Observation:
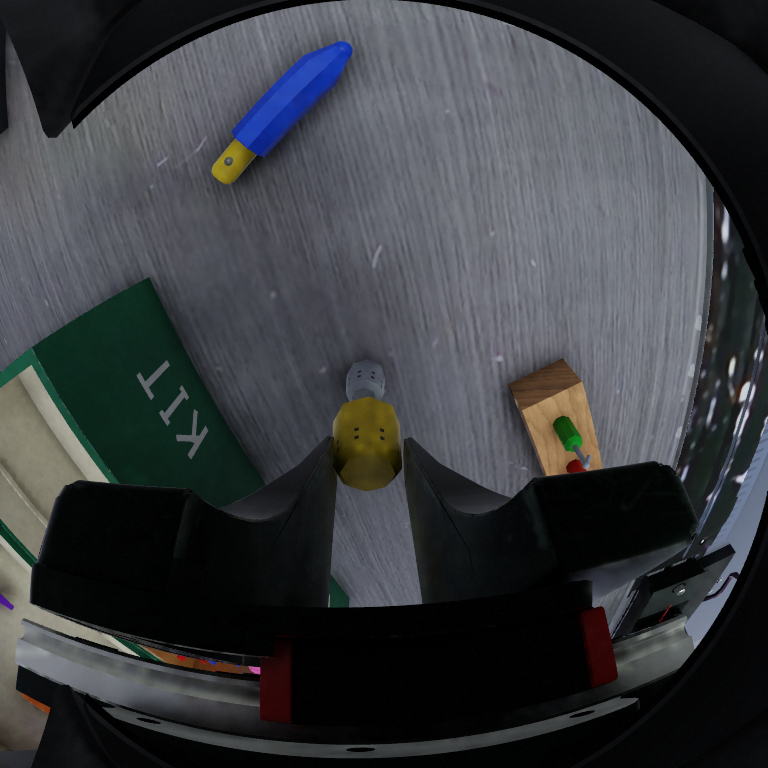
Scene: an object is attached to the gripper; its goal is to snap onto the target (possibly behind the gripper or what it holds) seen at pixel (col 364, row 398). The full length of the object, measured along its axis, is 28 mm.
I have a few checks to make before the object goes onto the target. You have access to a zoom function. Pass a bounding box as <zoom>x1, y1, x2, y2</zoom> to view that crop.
<zoom>280, 340, 440, 500</zoom>
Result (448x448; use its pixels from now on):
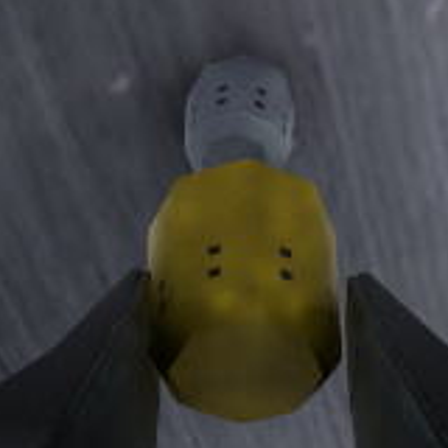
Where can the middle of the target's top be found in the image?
[235, 164]
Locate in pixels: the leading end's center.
[242, 232]
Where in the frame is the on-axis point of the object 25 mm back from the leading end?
[245, 357]
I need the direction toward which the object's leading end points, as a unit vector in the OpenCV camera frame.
[-0.05, -0.56, 0.83]
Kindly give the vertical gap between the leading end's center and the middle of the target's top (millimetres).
18.4 mm
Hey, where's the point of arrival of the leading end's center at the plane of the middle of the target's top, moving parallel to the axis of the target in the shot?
[247, 165]
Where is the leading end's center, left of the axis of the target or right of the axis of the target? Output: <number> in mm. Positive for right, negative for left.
1.9
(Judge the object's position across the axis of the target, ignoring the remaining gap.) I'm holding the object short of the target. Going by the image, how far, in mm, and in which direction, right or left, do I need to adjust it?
1.9 mm, left
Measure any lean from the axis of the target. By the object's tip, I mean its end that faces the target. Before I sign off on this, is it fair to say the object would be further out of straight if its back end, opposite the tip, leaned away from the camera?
Yes
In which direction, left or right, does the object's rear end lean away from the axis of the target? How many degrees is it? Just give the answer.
right, 4°
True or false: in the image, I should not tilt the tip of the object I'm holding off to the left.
True
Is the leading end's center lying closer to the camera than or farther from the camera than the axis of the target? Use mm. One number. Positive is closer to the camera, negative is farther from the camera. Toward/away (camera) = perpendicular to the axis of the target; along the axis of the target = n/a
0.0
